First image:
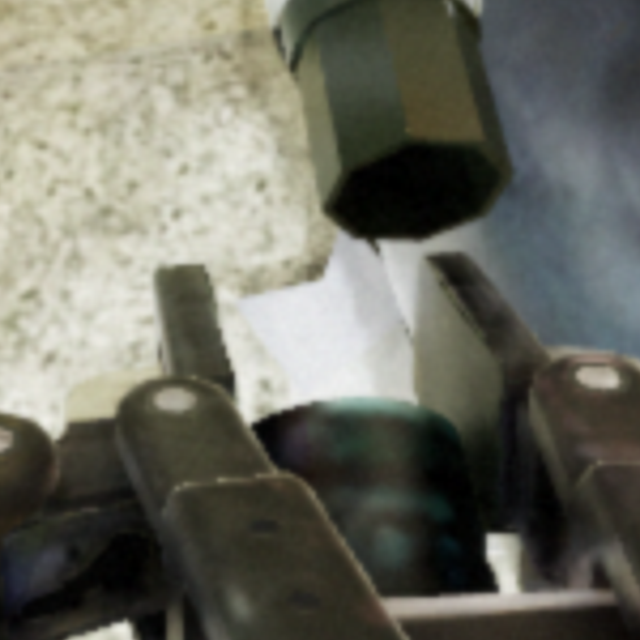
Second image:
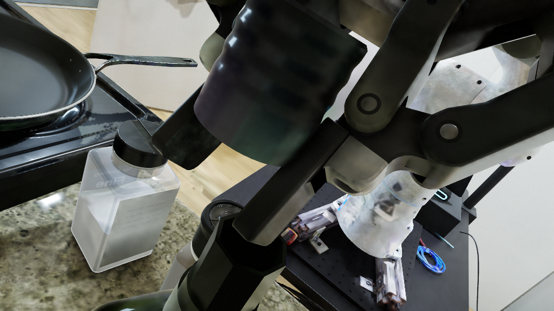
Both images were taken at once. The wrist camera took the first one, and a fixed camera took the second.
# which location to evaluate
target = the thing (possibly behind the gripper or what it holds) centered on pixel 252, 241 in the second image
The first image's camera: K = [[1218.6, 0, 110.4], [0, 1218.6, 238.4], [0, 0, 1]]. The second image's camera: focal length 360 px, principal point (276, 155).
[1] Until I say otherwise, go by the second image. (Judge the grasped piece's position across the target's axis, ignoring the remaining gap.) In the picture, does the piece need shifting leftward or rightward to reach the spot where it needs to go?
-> It needs shifting rightward.
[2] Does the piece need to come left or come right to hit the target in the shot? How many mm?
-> Right, 17.0 mm
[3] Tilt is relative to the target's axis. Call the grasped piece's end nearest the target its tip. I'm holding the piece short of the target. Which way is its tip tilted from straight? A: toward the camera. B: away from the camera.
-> A
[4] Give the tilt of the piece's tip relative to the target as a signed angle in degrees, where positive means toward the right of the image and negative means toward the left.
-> -3°
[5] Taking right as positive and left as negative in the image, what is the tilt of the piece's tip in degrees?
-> -3°
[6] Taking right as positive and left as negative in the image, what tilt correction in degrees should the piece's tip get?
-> 3°
